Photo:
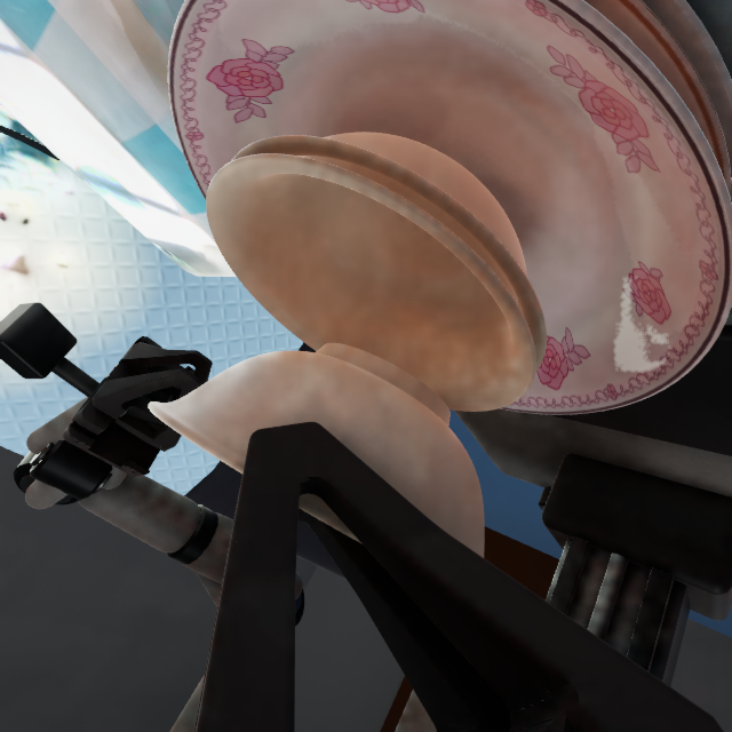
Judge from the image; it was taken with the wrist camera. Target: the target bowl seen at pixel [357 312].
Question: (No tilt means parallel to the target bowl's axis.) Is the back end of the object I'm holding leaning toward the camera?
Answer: No.

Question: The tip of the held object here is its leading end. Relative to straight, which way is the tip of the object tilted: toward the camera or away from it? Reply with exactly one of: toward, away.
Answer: toward

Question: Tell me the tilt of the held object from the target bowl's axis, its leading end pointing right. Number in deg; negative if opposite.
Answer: -1

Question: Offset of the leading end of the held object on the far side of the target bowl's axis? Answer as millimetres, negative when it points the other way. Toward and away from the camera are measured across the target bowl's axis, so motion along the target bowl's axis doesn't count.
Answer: 9.3

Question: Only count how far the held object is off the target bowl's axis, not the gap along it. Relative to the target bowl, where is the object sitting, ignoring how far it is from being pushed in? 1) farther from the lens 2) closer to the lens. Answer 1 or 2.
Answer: 1

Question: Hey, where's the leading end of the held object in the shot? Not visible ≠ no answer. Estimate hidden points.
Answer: (384, 383)

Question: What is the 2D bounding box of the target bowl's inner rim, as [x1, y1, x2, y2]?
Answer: [215, 171, 517, 403]

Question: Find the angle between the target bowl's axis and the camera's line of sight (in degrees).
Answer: 66

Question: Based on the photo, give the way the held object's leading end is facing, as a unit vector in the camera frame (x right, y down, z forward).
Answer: [0.48, -0.84, 0.26]

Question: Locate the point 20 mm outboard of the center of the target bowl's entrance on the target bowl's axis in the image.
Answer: (325, 361)

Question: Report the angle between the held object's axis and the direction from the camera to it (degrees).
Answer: 76

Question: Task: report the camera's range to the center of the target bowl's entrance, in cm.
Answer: 14.5 cm

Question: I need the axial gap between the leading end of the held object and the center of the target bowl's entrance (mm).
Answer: 12.9

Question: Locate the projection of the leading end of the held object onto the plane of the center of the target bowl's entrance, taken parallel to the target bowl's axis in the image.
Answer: (402, 352)
